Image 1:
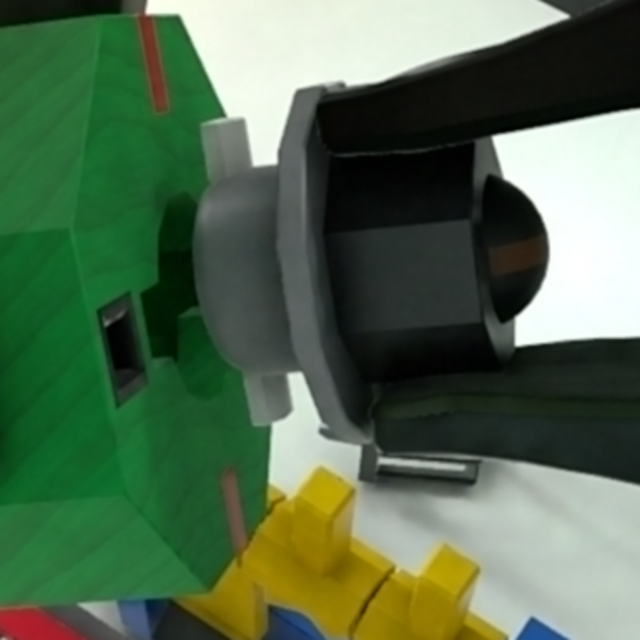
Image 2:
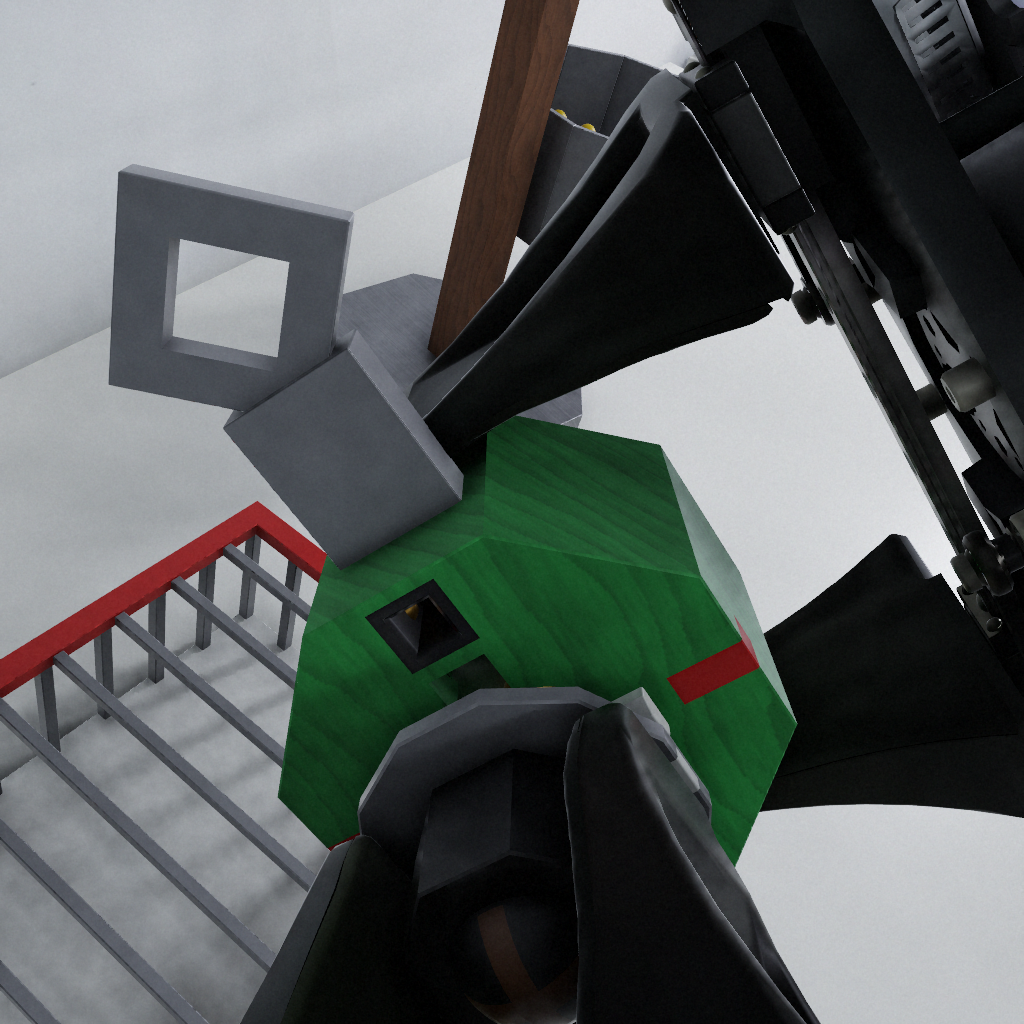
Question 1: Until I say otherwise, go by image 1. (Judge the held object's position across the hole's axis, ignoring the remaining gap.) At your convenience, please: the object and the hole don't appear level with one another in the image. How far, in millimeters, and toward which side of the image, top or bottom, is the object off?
Toward the top, 2.3 mm
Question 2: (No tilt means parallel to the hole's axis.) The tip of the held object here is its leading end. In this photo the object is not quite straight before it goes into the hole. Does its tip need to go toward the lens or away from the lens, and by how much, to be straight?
Toward the lens, 4°
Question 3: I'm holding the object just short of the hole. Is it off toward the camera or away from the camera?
It's off toward the camera.
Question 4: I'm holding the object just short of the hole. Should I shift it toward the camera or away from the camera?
I should shift it away from the camera.
